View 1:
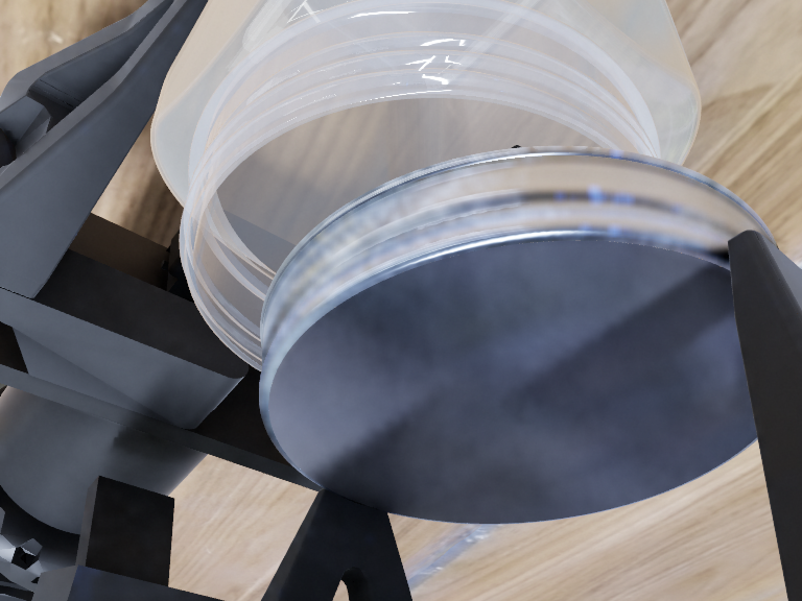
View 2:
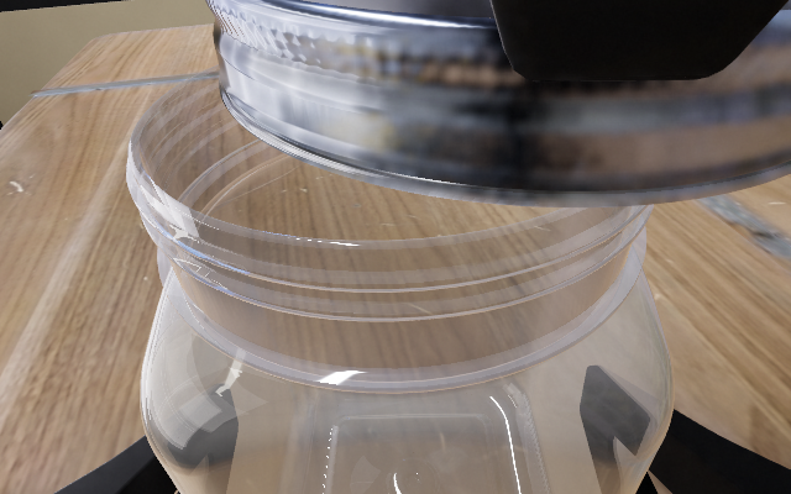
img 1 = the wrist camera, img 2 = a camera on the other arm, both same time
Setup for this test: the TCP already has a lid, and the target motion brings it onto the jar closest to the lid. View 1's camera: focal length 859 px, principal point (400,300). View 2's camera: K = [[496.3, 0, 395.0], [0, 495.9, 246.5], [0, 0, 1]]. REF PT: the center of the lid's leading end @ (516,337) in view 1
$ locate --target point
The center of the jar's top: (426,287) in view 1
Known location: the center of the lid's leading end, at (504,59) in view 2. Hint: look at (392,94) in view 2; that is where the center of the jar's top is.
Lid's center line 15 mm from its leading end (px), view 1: (527,413)
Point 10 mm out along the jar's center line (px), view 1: (427,335)
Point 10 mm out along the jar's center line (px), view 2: (389,26)
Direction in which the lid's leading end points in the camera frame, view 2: [0.02, 0.79, 0.61]
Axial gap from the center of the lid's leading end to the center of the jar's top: 3.6 mm
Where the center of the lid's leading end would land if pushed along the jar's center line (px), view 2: (502,82)
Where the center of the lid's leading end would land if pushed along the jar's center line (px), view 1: (515,321)
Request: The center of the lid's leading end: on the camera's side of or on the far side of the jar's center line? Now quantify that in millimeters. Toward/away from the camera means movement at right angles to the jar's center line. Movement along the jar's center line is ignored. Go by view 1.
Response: Far side, 10.8 mm
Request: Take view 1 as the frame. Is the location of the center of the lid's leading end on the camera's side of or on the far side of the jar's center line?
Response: Far side
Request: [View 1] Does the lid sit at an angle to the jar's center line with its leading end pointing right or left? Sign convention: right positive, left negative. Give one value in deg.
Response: -1
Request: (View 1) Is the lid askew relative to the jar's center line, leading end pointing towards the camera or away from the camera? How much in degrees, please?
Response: Towards, 1°
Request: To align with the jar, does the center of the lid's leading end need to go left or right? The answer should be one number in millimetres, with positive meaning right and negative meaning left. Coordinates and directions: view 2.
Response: -17.5
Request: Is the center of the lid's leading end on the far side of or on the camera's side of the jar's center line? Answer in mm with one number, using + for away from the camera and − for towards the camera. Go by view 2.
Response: 4.5
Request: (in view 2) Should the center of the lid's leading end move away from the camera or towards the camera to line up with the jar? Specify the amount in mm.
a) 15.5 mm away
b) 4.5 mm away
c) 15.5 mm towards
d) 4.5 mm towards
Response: d
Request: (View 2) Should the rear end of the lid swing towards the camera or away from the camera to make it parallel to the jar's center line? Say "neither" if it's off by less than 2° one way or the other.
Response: neither
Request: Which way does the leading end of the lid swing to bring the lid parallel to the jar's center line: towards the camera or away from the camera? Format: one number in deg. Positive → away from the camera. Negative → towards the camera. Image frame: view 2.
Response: 0
